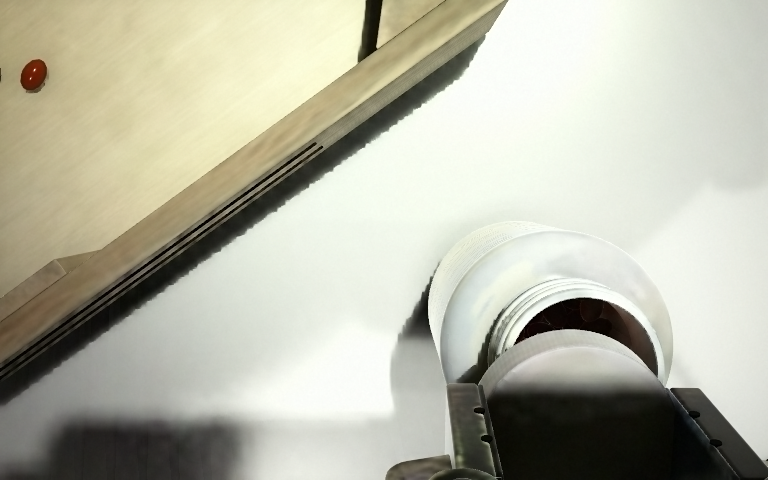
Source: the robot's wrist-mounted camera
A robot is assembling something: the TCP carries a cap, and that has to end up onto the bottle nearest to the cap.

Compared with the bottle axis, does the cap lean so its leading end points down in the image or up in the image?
Up

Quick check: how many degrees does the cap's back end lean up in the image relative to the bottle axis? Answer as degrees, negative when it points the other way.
-5.5

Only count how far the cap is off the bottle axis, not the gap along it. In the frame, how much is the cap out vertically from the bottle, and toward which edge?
9.9 mm, toward the bottom edge

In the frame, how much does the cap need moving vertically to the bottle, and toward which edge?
9.9 mm, toward the top edge

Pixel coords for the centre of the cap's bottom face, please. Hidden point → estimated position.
(566, 423)

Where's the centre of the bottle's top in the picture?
(583, 371)

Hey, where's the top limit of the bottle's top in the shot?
(584, 288)

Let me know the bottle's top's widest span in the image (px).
166 px

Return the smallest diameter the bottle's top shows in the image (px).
161 px

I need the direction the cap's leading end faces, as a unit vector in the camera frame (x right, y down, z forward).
[0.01, -0.16, 0.99]

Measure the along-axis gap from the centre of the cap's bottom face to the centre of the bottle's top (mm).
3.9 mm

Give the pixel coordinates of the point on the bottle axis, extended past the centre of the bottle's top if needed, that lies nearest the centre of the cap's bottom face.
(587, 375)

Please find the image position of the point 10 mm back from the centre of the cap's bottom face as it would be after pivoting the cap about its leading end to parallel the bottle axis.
(577, 438)
